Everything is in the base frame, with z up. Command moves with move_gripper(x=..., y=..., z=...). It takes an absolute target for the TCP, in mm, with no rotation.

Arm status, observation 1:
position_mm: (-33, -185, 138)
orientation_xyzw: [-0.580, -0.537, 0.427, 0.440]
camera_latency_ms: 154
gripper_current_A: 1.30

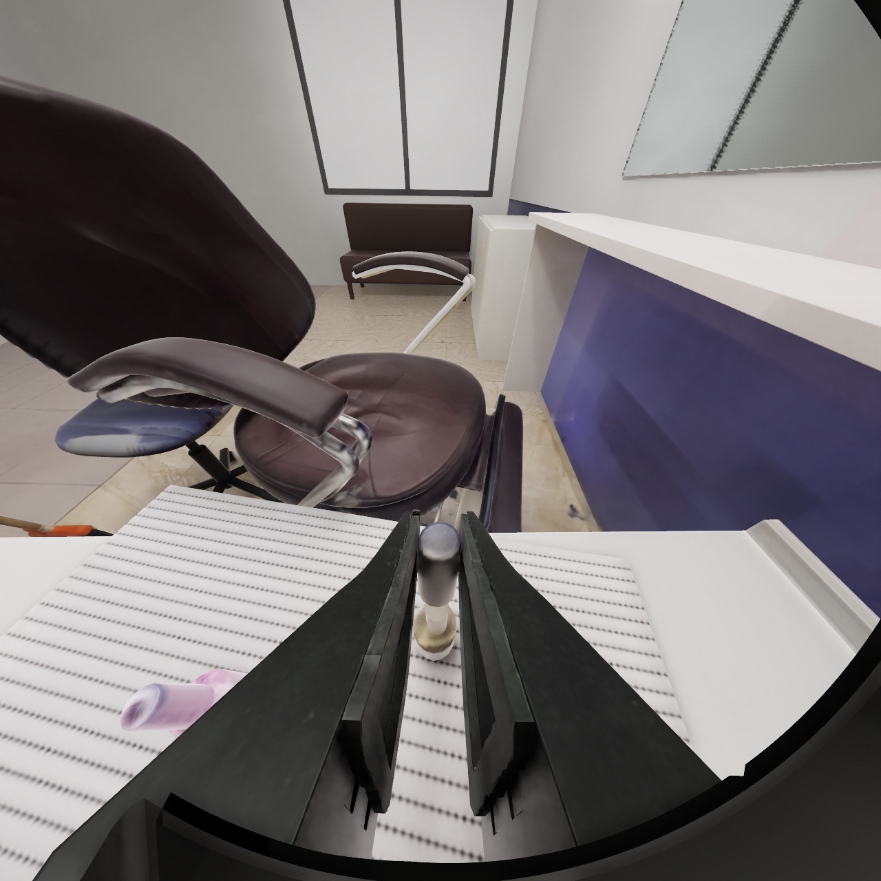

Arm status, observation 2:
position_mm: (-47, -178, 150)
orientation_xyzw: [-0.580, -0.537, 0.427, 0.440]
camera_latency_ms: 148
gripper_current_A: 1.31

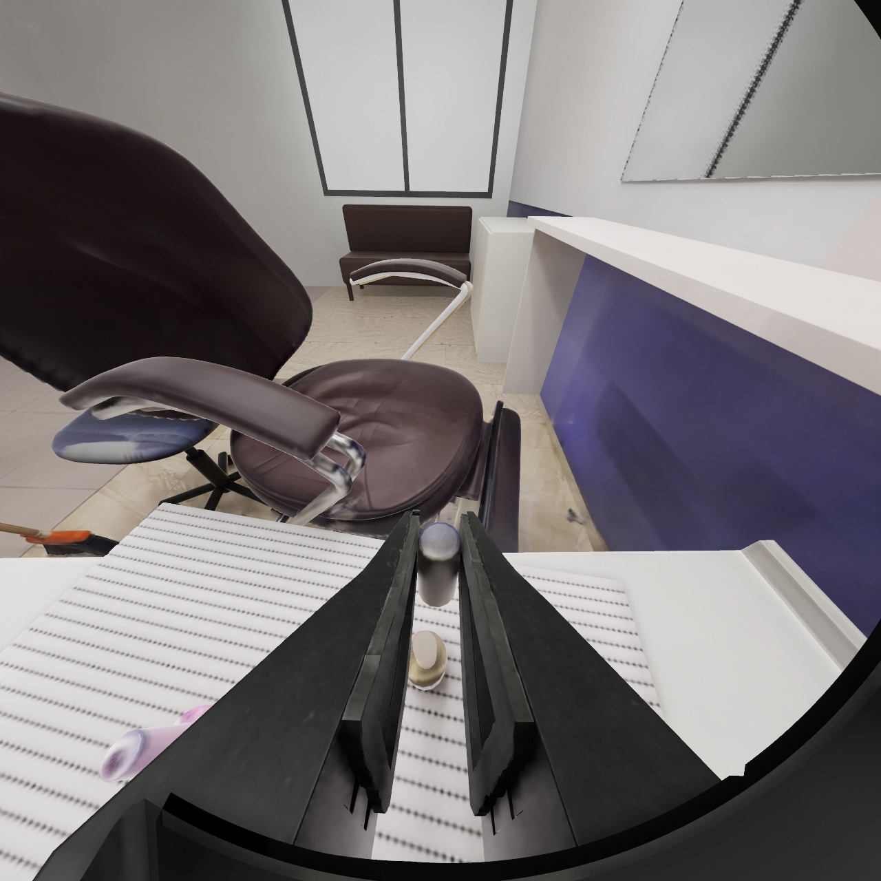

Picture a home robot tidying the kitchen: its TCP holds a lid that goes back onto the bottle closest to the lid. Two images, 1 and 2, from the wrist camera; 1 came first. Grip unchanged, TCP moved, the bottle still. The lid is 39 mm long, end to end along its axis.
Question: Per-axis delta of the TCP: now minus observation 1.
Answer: (-14, 7, 12)
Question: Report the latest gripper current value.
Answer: 1.31 A
